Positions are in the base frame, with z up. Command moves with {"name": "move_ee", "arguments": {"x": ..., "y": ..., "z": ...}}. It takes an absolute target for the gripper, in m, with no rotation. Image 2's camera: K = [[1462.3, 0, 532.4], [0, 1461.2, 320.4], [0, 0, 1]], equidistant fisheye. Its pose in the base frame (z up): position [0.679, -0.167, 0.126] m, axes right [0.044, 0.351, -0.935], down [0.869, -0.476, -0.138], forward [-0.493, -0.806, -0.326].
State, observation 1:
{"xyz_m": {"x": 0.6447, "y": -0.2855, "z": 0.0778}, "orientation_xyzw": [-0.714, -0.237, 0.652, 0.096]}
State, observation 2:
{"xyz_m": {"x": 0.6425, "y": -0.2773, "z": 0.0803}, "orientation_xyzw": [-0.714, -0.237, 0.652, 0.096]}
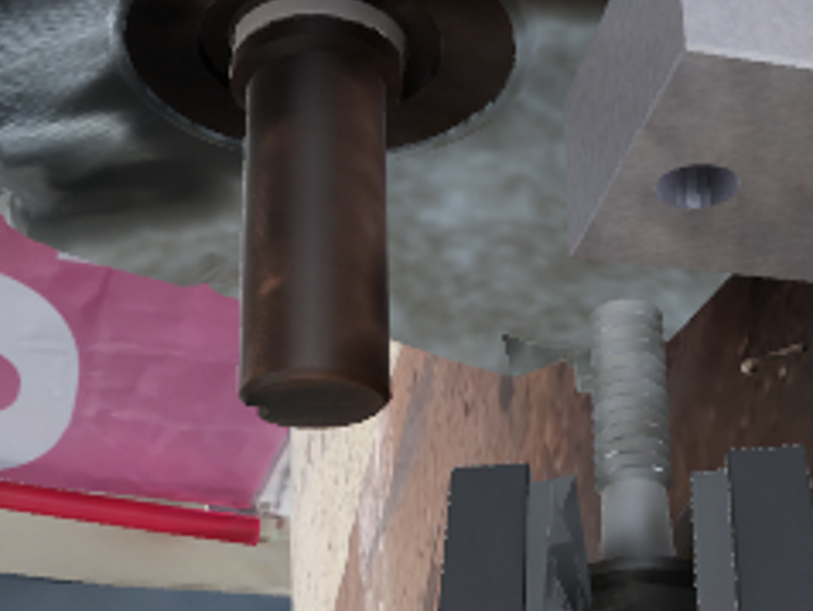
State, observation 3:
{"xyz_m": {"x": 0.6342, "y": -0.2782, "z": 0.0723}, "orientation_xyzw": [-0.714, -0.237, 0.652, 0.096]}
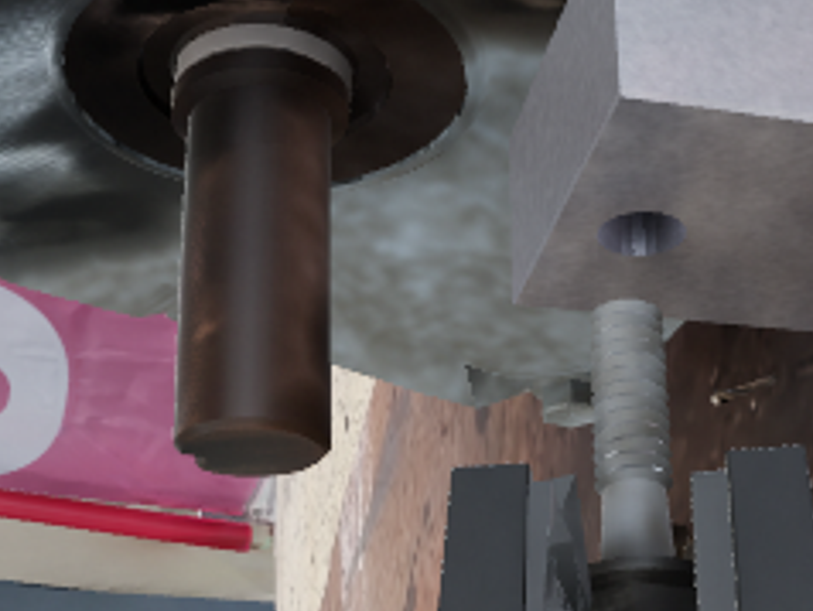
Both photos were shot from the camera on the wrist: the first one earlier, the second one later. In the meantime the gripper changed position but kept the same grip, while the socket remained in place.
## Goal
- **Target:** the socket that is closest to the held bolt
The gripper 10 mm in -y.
{"name": "move_ee", "arguments": {"x": 0.6342, "y": -0.2882, "z": 0.0723}}
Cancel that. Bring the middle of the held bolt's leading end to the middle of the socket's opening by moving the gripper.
{"name": "move_ee", "arguments": {"x": 0.6266, "y": -0.2732, "z": 0.0721}}
